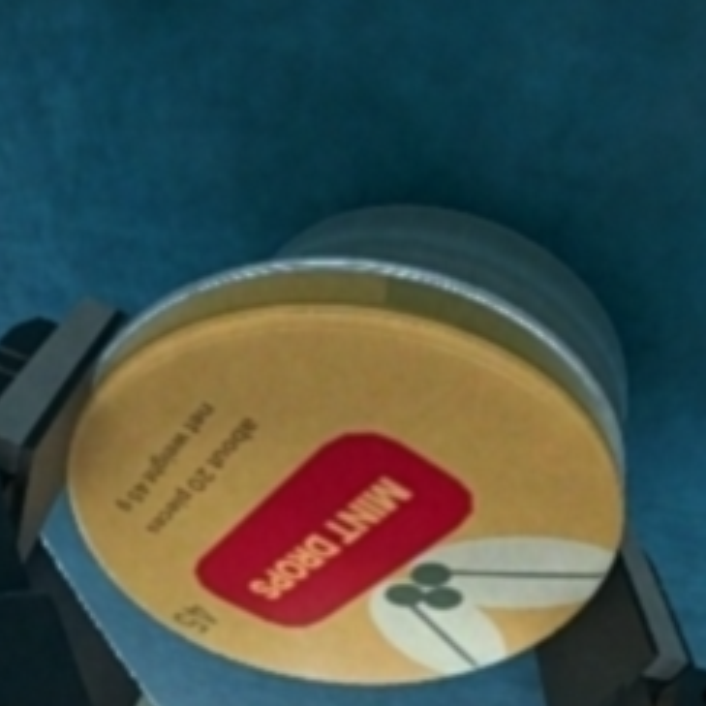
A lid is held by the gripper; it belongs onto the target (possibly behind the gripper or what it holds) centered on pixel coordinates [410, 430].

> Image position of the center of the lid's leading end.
[343, 502]
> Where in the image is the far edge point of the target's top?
[365, 537]
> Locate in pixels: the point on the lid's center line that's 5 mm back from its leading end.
[340, 530]
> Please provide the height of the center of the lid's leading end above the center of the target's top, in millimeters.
27 mm
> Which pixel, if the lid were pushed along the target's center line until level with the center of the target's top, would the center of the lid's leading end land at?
[395, 379]
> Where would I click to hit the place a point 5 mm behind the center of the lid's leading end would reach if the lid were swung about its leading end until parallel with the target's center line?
[332, 530]
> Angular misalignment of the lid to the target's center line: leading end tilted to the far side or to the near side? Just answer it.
Far side
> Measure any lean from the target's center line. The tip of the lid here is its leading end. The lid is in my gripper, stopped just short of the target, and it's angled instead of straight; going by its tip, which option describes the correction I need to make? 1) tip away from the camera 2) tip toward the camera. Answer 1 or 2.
2
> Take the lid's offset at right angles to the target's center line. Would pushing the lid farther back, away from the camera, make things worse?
No
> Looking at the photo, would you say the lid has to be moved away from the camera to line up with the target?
Yes
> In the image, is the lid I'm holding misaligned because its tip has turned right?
No
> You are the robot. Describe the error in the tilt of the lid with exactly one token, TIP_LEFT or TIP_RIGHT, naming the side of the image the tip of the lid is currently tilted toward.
TIP_LEFT
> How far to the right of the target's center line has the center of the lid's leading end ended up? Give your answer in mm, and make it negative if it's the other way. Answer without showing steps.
-6
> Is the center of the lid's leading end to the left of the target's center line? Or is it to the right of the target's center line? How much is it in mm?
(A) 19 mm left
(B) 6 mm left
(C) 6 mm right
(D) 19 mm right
B
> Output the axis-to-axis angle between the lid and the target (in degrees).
14°
